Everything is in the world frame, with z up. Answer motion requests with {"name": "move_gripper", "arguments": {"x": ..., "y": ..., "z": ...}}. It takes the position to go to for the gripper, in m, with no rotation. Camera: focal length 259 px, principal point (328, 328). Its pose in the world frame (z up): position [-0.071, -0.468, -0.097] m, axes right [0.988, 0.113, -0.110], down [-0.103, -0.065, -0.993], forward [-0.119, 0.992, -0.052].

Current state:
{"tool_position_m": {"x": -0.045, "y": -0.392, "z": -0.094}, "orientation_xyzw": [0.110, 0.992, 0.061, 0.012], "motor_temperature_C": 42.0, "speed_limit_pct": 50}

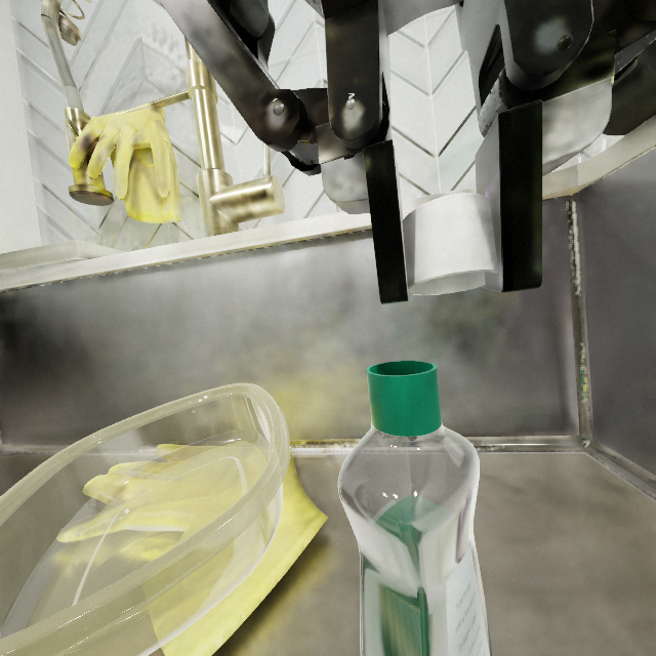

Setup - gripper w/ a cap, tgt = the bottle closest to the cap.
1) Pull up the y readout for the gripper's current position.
-0.392
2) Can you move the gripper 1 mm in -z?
{"name": "move_gripper", "arguments": {"x": -0.045, "y": -0.392, "z": -0.095}}
